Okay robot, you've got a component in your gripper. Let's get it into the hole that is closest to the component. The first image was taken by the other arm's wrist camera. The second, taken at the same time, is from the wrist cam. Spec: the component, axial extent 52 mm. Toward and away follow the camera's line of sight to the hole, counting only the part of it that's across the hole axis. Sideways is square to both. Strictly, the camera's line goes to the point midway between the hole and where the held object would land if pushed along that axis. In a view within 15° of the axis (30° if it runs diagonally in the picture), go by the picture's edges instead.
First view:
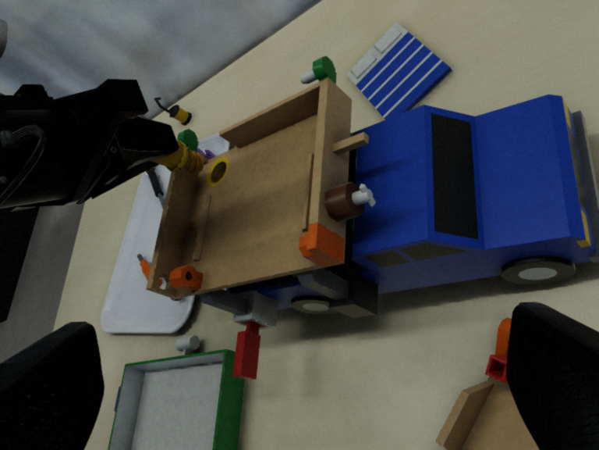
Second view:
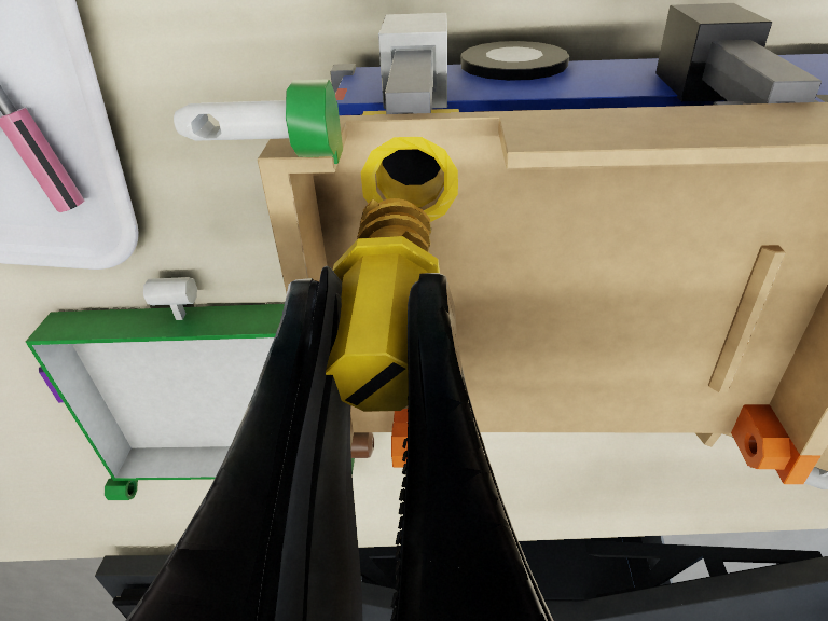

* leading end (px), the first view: [199, 164]
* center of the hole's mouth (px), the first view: [217, 171]
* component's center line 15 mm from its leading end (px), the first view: [183, 159]
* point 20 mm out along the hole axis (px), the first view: [199, 161]
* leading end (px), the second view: [396, 220]
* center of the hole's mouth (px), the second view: [409, 183]
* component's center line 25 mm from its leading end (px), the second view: [387, 288]
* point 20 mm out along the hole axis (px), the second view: [406, 218]
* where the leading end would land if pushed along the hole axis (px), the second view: [400, 189]
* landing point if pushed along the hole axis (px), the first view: [215, 174]

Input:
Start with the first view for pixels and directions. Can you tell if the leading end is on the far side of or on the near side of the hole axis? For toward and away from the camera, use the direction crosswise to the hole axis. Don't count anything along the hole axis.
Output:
far side

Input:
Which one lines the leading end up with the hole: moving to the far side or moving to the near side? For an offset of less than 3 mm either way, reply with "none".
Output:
none

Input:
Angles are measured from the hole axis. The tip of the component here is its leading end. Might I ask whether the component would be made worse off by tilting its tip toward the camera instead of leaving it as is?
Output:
No

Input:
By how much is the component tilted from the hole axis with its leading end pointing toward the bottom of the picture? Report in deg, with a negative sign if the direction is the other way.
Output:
-8

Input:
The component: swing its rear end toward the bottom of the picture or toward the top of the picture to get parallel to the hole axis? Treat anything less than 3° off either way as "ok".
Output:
up

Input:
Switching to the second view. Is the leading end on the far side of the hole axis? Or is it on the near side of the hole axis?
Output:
far side
